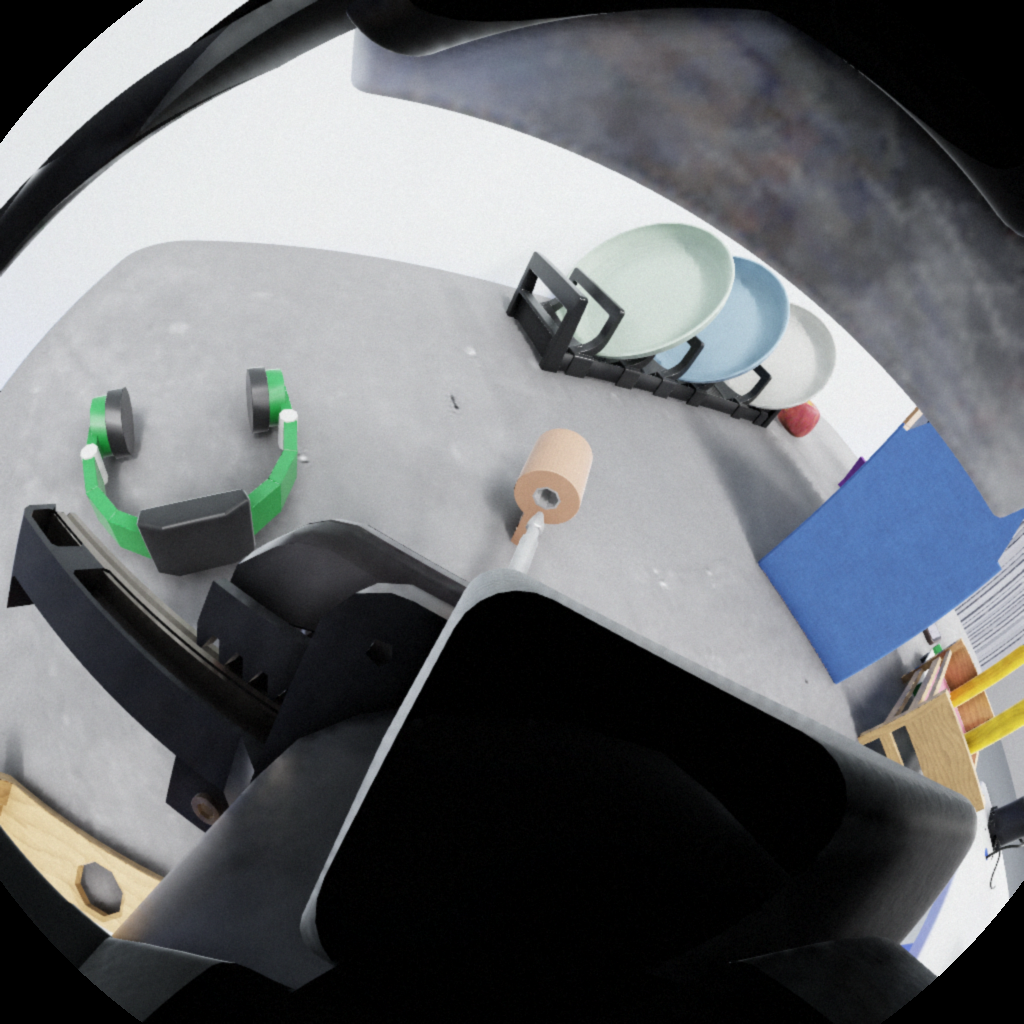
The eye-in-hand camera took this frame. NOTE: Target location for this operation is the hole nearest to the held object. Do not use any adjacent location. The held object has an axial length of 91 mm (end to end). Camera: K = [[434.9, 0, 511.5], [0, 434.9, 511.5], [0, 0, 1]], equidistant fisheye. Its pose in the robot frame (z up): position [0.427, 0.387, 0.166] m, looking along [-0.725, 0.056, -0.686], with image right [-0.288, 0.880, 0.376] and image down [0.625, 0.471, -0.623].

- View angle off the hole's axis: 40°
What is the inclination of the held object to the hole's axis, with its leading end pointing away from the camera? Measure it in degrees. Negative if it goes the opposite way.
0
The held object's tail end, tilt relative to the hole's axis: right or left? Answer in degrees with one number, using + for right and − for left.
0
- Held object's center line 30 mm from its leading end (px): (520,562)
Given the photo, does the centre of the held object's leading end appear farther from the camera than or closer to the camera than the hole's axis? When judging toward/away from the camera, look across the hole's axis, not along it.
Closer
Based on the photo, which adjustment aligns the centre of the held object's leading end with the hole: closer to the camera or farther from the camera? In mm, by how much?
Farther, 2 mm
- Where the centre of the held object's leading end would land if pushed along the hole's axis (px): (547,494)
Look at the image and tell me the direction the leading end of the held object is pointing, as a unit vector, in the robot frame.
[-1.00, 0.01, 0.00]
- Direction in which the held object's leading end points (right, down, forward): [0.30, -0.62, 0.72]
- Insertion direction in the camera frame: [0.29, -0.63, 0.73]
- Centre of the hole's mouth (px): (546,498)
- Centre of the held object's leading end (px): (540,513)
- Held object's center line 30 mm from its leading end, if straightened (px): (521,562)
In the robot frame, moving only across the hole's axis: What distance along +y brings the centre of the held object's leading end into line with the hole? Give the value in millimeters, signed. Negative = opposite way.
+1
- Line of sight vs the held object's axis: 42°
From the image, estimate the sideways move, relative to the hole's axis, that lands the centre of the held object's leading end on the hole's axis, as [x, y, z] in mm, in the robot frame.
[0.0, 0.6, -2.4]
